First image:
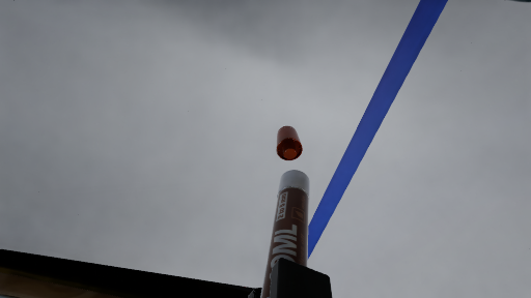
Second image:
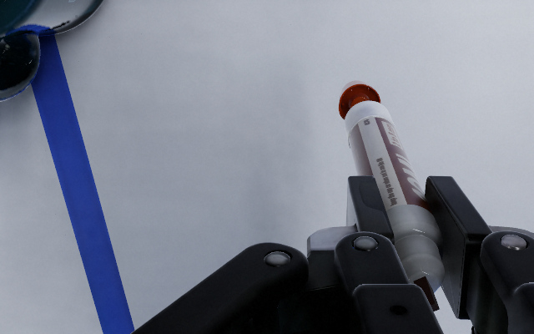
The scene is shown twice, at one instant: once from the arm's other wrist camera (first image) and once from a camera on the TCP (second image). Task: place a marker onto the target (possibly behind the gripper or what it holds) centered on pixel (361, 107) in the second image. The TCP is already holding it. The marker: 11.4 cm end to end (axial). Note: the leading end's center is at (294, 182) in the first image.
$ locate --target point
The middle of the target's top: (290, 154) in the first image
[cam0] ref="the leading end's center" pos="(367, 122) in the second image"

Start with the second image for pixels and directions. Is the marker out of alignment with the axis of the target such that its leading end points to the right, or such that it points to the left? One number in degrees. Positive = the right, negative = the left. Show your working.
Leading end at (367, 122)
50 mm back along its center line: (387, 180)
If it were straight, that would be at (382, 157)
The difference has a component of 6.4 px to the right
At about 3.29 px/mm, that's 6.4 / 3.29 = 1.9 mm
Its back end leans asin(1.9 / 50) = 2° that way, so its leading end points to the left
So: -2
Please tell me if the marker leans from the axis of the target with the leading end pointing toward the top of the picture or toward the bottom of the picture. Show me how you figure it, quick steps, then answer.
Leading end at (367, 122)
50 mm back along its center line: (387, 180)
If it were straight, that would be at (382, 157)
The difference has a component of 24.1 px toward the bottom of the picture
At about 3.13 px/mm, that's 24.1 / 3.13 = 7.7 mm
Its back end leans asin(7.7 / 50) = 9° that way, so its leading end points toward the top of the picture
So: up
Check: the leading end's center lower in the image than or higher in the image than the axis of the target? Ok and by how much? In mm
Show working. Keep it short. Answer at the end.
Leading end at (367, 122), target at (361, 107)
Gap along the axis ≈ 31.2 mm
Pushed straight on, it lands at (360, 107)
Its miss has a component of 0.0 px toward the top of the picture
Scale that way ≈ 2.29 px/mm
Offset = 0.0 / 2.29 = 0.0 mm
So: 0.0 mm
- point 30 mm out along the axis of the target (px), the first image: (294, 180)
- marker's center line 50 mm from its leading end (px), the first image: (288, 245)
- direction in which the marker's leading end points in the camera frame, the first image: [0.14, -0.49, 0.86]
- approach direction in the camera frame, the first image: [-0.02, -0.52, 0.85]
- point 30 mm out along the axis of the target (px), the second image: (367, 121)
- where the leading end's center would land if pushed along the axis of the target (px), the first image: (290, 154)
